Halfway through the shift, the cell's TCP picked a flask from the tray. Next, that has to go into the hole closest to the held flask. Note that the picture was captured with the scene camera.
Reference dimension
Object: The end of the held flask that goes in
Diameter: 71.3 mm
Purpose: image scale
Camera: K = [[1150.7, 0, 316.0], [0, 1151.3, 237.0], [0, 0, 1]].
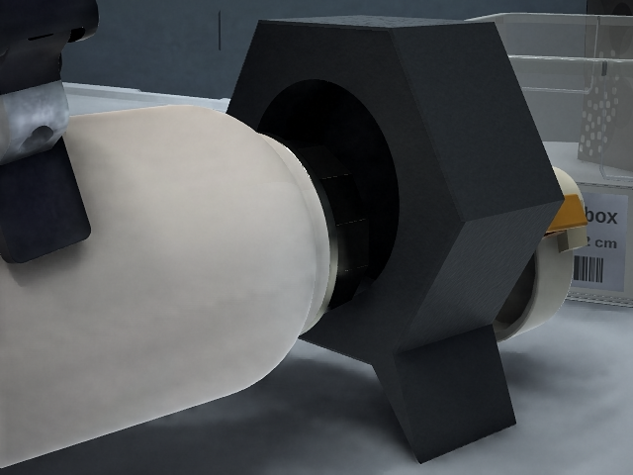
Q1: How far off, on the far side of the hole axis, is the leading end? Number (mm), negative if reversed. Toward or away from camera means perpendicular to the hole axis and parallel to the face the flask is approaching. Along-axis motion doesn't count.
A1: 4.2
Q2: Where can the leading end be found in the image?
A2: [308, 226]
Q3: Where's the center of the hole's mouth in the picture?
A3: [319, 190]
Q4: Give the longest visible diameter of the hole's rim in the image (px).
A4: 222
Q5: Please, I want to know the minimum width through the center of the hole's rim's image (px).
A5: 146
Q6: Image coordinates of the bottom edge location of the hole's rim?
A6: [340, 299]
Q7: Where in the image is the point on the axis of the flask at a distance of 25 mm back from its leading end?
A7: [250, 239]
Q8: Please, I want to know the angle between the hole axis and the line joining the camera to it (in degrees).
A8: 48.9
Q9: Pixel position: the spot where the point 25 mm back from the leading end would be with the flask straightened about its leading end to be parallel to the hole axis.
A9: [250, 238]
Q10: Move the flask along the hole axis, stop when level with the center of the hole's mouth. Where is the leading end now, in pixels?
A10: [317, 224]
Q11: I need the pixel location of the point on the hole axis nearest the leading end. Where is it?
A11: [310, 192]
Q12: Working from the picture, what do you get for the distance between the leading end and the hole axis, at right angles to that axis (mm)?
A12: 11.9
